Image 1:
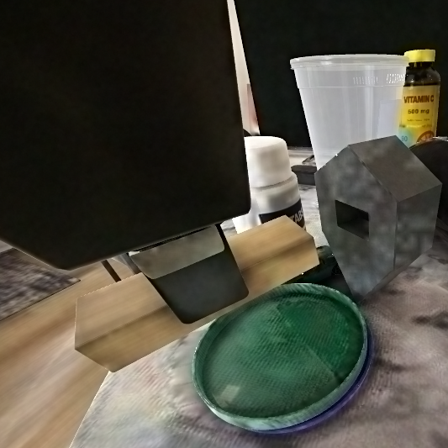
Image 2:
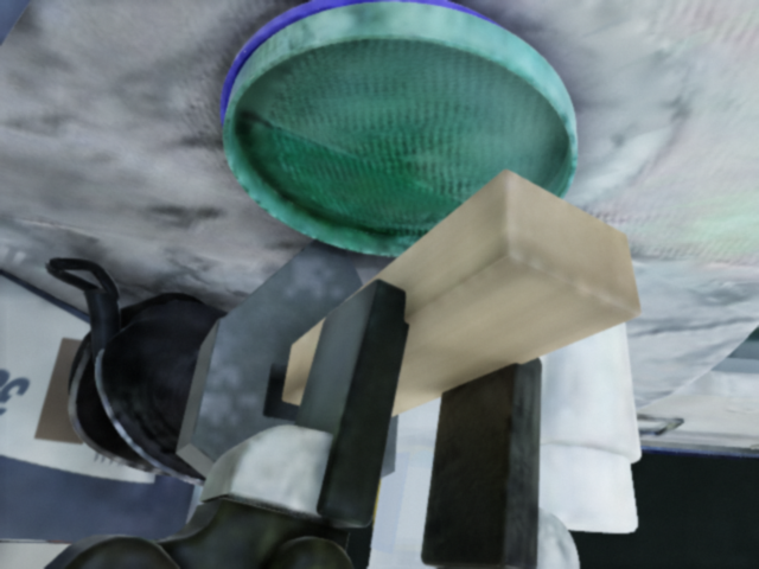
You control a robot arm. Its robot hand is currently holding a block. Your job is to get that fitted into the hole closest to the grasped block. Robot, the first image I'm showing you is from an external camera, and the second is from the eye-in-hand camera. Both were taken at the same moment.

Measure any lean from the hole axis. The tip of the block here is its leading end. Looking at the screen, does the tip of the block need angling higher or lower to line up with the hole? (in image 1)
Lower
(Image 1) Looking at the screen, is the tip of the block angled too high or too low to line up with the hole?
Too high
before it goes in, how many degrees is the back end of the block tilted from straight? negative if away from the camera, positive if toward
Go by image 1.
-6°
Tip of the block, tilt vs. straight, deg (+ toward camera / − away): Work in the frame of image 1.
6°
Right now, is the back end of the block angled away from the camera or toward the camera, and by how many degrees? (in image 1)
Away from the camera, 6 degrees
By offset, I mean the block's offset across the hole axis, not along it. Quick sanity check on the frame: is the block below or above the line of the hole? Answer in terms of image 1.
Above
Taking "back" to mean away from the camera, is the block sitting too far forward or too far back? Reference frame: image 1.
too far forward
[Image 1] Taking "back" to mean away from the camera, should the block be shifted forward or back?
back
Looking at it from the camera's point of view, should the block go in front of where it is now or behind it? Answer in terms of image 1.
behind
